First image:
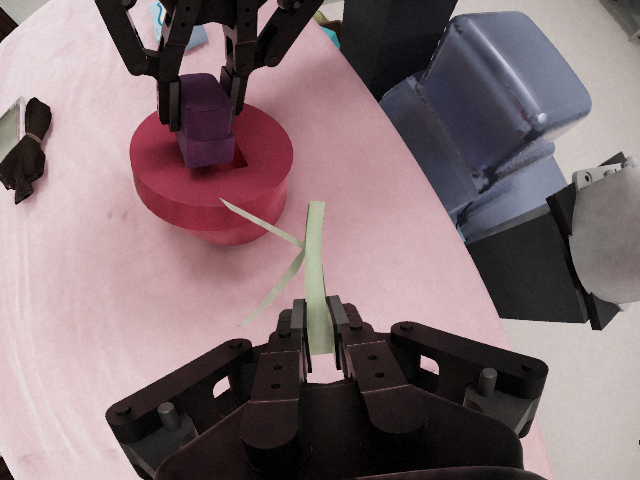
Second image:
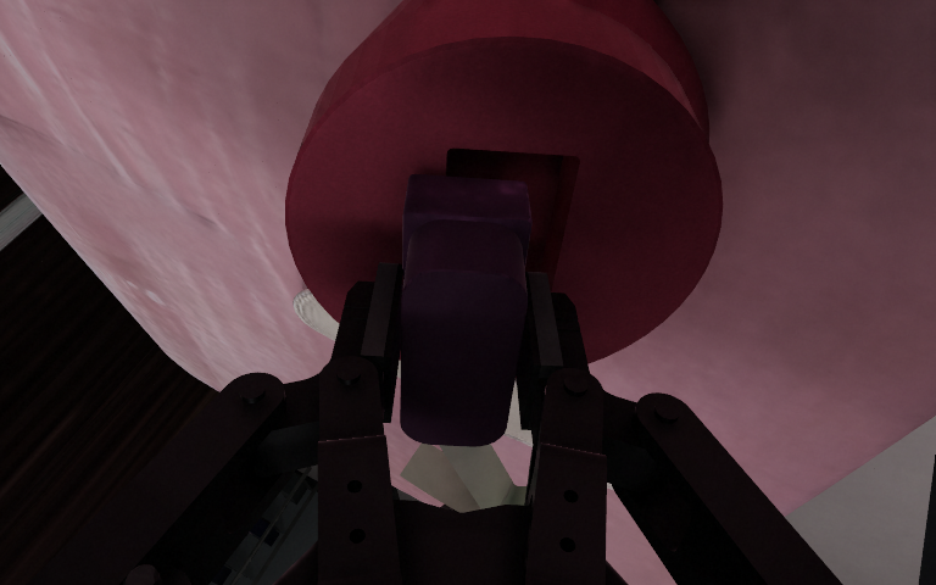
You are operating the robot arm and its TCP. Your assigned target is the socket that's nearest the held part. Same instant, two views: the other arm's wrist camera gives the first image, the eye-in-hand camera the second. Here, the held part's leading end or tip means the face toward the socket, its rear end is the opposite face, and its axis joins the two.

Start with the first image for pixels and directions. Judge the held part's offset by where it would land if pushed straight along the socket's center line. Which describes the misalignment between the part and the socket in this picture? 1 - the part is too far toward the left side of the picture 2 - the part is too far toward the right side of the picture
1
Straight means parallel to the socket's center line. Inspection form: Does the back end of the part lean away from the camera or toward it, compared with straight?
The back end leans 6° away from the camera.
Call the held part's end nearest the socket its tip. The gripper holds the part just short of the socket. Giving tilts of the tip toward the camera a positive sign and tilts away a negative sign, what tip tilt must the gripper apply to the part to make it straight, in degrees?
-6°
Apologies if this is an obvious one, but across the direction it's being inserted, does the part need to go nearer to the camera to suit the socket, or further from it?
further
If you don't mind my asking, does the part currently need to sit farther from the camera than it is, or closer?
farther
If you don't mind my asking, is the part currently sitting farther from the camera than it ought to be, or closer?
closer
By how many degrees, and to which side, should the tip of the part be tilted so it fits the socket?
2° to the left
